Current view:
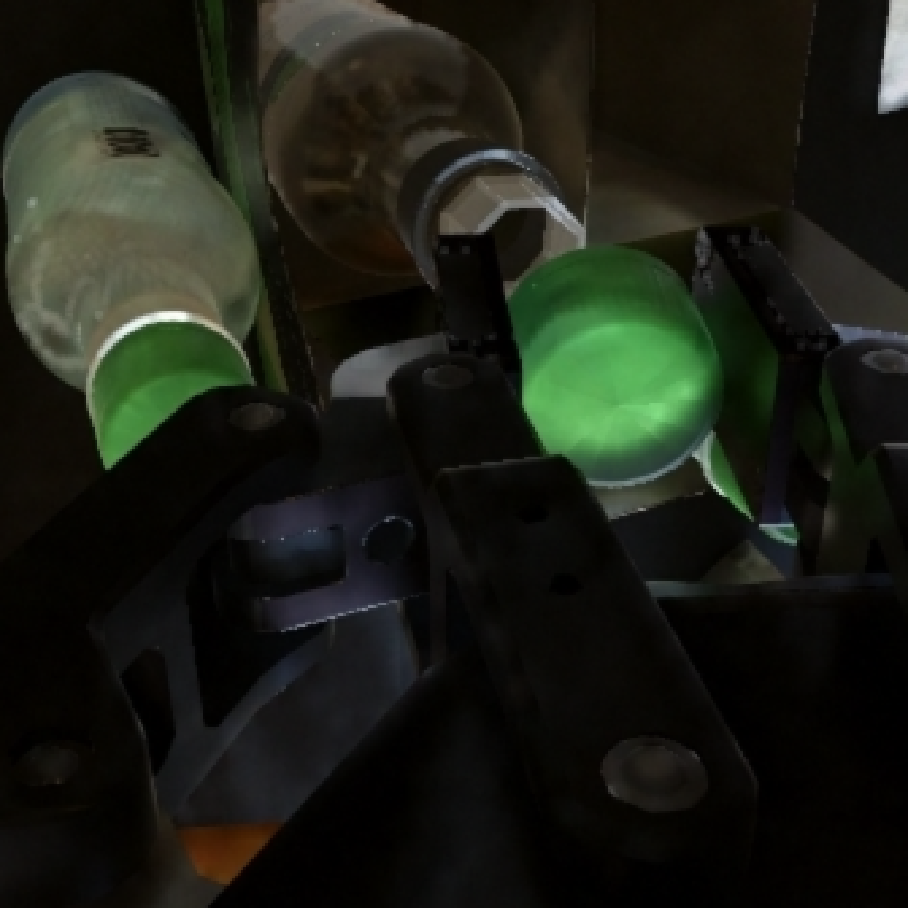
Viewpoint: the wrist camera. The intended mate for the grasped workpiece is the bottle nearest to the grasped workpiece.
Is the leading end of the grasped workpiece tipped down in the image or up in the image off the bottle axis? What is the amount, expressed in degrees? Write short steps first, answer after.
Leading end at [596, 335]
10 mm back along its center line: [609, 375]
If it were straight, that would be at [629, 365]
The difference has a component of 9.1 px down in the image
At about 7.57 px/mm, that's 9.1 / 7.57 = 1.2 mm
Its back end leans asin(1.2 / 10) = 7° that way, so its leading end points up in the image
=> 7° up

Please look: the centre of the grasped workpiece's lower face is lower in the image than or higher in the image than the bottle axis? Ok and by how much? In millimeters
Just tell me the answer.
1.4 mm higher

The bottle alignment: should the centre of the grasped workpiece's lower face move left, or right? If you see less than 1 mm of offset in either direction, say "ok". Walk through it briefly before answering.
Leading end at [596, 335], bottle at [525, 260]
Gap along the axis ≈ 34.0 mm
Pushed straight on, it lands at [504, 254]
Its miss has a component of 21.4 px left
Scale that way ≈ 6.25 px/mm
Offset = 21.4 / 6.25 = 3.4 mm
=> right

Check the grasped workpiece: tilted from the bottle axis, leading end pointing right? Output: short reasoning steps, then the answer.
Leading end at [596, 335]
10 mm back along its center line: [609, 375]
If it were straight, that would be at [629, 365]
The difference has a component of 18.8 px left
At about 7.64 px/mm, that's 18.8 / 7.64 = 2.5 mm
Its back end leans asin(2.5 / 10) = 14° that way, so its leading end points right
=> yes
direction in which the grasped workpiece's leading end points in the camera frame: [-0.02, -0.53, 0.85]
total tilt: 16°
